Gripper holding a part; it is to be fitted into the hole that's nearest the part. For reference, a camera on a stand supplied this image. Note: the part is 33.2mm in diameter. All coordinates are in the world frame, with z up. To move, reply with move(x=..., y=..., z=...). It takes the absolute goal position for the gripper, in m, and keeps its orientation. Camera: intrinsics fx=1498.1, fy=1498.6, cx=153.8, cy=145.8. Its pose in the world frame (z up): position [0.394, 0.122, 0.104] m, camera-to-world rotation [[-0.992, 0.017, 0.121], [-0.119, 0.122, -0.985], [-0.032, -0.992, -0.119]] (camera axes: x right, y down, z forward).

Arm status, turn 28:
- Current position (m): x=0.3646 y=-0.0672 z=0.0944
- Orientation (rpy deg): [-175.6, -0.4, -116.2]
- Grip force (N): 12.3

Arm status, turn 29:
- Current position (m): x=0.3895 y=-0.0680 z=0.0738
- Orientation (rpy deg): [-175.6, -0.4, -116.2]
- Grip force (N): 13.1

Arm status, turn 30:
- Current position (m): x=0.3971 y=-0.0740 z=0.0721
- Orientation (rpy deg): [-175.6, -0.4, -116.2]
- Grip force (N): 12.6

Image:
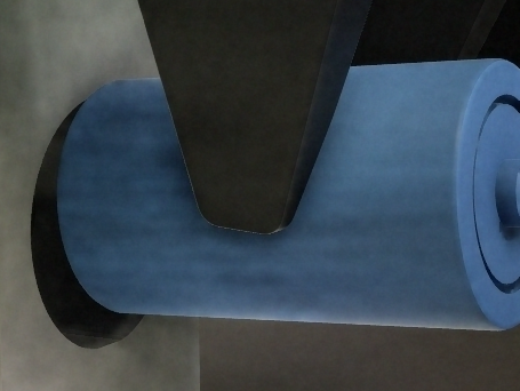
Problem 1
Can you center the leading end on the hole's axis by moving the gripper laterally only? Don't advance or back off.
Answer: move(x=0.3977, y=-0.0727, z=0.0685)

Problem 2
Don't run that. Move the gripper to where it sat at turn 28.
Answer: move(x=0.3646, y=-0.0672, z=0.0944)
